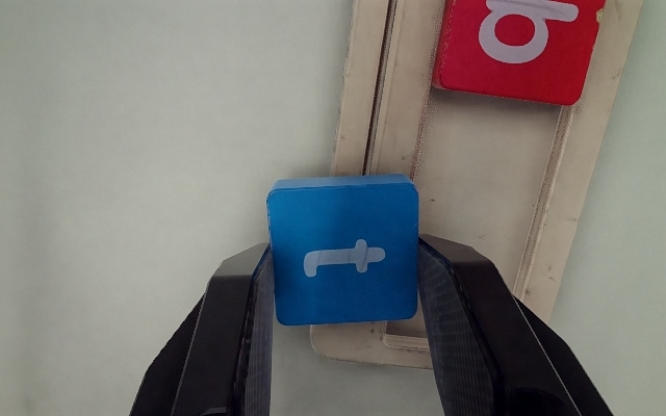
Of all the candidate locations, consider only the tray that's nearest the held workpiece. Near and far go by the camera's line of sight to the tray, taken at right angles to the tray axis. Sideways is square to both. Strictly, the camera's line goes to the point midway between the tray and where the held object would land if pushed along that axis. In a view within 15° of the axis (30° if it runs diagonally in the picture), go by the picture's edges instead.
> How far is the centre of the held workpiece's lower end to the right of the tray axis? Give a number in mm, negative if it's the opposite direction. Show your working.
Leading end at x=342, y=242, tray at x=472, y=232
Gap along the axis ≈ 4.9 mm
Pushed straight in, it lands at x=342, y=235
Its miss has a component of 116.4 px to the left
Scale that way ≈ 4.09 px/mm
Offset = 116.4 / 4.09 = 28.5 mm
=> -28.5
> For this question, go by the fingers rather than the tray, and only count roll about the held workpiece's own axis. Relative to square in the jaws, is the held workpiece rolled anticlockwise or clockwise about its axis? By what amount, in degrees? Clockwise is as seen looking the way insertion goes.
Anticlockwise, 1°
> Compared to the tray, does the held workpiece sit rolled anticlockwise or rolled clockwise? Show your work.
Across its leading end, its midline runs from x=274, y=245 to x=410, y=239
Matched to the tray, that would run from x=275, y=234 to x=409, y=250
So it's rolled about 10° anticlockwise
=> Anticlockwise
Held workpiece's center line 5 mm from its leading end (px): x=344, y=250
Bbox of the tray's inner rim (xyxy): [382, 81, 575, 357]
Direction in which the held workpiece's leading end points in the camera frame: [-0.03, -0.29, 0.96]
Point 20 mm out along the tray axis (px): x=502, y=264
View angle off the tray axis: 26°
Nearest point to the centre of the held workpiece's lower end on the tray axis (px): x=478, y=238
